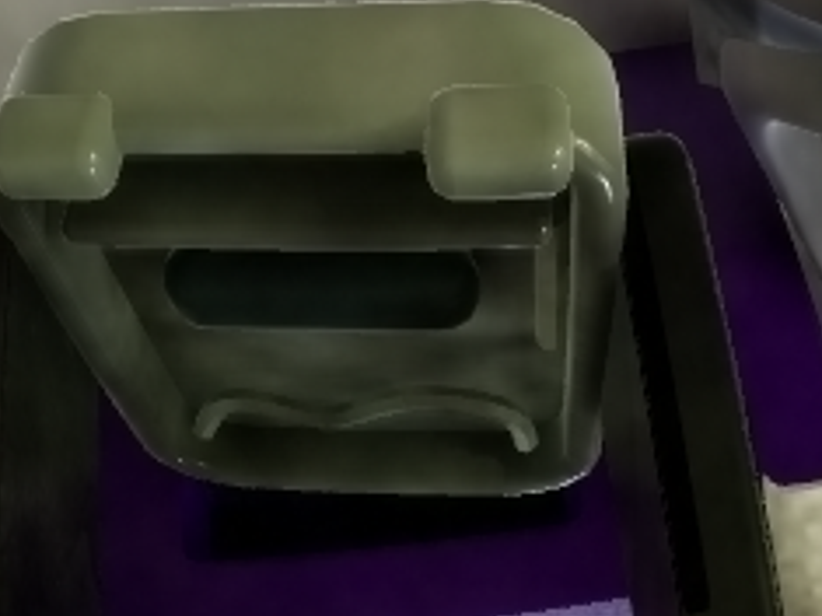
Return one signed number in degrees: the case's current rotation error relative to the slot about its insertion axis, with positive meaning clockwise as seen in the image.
8.9

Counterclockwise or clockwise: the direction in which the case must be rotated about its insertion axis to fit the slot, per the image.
counterclockwise

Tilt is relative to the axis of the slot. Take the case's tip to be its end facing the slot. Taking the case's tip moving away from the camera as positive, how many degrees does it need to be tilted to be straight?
2.9°

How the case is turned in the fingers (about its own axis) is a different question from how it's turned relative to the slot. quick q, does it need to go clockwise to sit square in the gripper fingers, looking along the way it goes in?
no

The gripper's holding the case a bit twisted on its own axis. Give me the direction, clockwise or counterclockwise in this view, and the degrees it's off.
Clockwise, 9.3°

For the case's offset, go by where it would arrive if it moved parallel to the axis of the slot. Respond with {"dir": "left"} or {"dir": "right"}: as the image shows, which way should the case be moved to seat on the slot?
{"dir": "left"}
